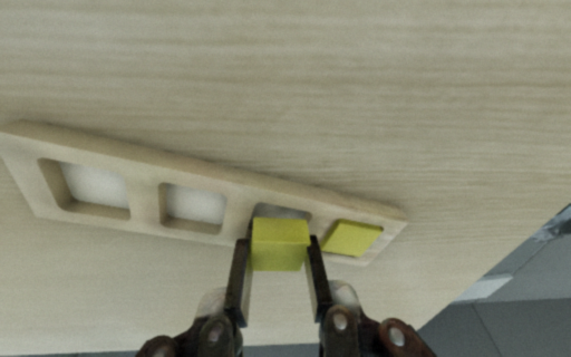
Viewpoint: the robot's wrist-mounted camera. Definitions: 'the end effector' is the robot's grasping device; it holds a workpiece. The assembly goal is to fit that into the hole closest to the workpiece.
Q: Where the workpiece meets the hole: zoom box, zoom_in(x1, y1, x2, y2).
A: zoom_in(210, 160, 340, 290)
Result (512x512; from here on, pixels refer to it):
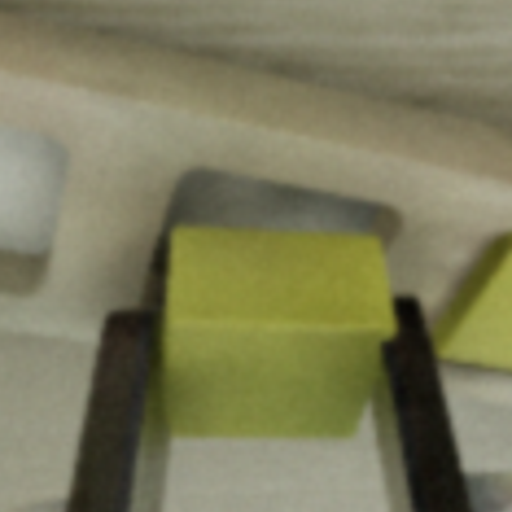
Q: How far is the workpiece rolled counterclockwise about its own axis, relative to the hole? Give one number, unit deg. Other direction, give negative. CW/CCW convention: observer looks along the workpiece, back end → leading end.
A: 10
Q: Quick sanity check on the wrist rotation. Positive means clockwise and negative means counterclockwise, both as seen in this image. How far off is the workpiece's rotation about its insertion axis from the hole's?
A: -10°
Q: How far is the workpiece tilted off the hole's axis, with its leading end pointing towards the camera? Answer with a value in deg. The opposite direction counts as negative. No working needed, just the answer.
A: 3
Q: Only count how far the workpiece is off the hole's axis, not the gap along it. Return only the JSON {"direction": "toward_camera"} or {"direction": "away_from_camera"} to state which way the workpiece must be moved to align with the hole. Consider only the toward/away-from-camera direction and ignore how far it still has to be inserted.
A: {"direction": "toward_camera"}
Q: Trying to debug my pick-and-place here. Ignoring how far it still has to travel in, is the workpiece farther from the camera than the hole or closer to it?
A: Farther
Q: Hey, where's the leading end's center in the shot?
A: (266, 289)
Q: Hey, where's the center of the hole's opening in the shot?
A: (265, 265)
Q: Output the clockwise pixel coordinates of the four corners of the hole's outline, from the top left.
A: (181, 162), (411, 210), (333, 348), (133, 316)
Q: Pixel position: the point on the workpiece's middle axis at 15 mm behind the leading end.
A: (269, 378)
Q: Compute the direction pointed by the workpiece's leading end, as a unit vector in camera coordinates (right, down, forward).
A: [-0.06, -0.63, 0.78]
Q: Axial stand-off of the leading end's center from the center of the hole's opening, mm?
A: 3.2 mm
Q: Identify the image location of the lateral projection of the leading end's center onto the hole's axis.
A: (266, 282)
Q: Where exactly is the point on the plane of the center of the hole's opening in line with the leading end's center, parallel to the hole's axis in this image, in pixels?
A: (266, 273)
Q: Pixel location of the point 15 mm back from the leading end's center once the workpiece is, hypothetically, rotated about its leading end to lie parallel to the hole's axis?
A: (267, 375)
